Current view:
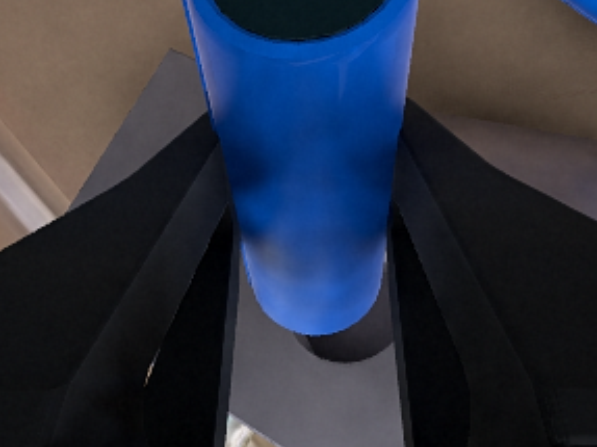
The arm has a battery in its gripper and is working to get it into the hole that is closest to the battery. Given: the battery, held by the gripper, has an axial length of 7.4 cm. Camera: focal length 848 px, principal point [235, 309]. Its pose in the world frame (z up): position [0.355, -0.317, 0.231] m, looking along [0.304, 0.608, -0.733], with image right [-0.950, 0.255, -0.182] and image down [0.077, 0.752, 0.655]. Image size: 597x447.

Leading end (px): [314, 278]
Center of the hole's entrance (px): [345, 301]
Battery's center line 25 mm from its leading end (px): [311, 210]
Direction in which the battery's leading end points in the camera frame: [0.11, 0.36, 0.93]
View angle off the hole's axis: 18.8°
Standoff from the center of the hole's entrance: 33 mm
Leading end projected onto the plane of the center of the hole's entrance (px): [350, 323]
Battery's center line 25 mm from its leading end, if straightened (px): [275, 229]
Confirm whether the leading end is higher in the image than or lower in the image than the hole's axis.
Lower
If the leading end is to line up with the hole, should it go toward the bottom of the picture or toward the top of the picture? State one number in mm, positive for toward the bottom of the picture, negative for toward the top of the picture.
-5
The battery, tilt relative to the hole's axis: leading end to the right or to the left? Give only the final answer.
Left
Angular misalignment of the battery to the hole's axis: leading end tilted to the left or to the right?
Left
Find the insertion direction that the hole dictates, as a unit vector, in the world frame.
[0.00, 0.82, -0.57]
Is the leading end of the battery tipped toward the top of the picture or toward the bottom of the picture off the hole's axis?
Down
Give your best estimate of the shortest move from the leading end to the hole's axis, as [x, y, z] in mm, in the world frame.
[1.0, -2.7, -4.0]
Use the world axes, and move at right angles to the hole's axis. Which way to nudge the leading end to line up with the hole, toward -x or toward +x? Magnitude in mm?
1 mm +x
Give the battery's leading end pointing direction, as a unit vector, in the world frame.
[0.21, 0.86, -0.46]
